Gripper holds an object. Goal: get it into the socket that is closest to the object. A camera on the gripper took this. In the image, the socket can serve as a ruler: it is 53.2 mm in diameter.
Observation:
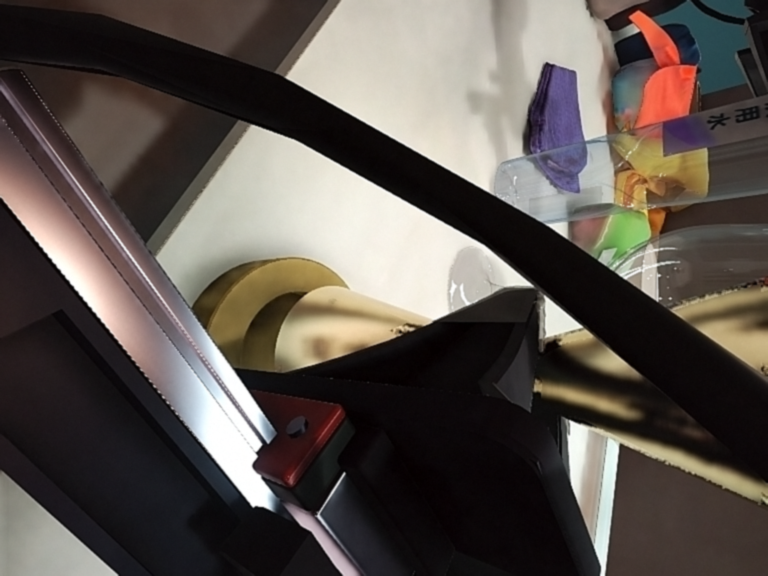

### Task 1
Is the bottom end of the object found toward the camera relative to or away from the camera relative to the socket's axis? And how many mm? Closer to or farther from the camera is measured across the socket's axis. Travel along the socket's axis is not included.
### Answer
2 mm toward
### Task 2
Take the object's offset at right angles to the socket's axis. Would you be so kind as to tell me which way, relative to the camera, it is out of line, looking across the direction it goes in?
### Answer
Toward the camera
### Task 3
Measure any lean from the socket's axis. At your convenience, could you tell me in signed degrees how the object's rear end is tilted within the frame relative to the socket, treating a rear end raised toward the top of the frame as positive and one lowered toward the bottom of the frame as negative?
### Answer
+3°
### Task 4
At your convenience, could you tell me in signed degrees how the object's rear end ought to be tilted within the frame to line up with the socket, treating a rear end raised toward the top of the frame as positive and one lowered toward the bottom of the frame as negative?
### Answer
-3°
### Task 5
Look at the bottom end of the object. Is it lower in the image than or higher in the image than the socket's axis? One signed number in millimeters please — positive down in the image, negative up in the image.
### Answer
-2
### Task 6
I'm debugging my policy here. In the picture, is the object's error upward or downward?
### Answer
Upward
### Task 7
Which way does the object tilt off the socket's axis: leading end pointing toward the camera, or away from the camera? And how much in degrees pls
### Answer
1° away
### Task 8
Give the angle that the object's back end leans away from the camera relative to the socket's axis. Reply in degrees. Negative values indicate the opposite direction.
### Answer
-1
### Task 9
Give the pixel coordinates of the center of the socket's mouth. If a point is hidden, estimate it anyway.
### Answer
(298,354)
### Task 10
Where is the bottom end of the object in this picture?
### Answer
(334,354)
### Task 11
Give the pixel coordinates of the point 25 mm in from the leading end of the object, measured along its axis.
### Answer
(383,358)
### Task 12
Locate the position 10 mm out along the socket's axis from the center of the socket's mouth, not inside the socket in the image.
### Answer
(313,356)
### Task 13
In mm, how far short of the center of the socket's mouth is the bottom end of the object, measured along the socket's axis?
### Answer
25 mm
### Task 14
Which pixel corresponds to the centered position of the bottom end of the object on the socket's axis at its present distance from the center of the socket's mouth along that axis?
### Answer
(337,360)
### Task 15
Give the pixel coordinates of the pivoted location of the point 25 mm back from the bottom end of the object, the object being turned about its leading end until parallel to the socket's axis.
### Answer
(383,362)
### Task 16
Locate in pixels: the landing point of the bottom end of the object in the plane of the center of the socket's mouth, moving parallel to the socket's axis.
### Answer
(296,348)
